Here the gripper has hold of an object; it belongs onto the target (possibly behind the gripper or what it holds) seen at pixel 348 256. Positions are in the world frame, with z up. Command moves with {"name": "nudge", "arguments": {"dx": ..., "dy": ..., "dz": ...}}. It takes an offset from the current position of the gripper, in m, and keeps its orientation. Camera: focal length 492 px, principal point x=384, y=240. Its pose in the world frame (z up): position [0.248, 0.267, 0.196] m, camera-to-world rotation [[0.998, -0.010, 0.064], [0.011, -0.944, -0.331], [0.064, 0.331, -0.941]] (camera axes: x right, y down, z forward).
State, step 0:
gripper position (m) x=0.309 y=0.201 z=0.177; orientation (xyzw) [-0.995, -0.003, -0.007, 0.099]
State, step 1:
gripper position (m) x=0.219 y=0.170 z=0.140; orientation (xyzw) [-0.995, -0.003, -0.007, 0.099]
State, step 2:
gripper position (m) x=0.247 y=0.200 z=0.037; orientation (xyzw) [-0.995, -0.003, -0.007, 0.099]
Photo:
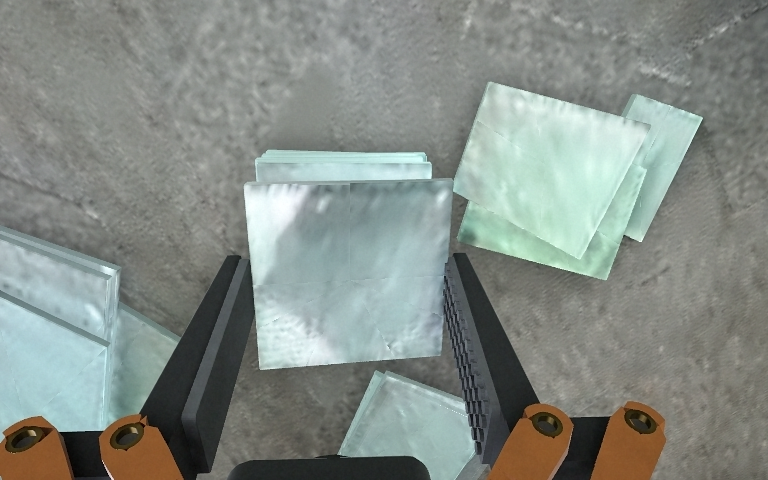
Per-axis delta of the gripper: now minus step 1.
x=0.028 y=0.030 z=-0.103
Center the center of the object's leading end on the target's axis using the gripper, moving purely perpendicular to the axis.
{"name": "nudge", "arguments": {"dx": -0.001, "dy": 0.000, "dz": 0.000}}
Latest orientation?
[-0.995, -0.003, -0.007, 0.099]
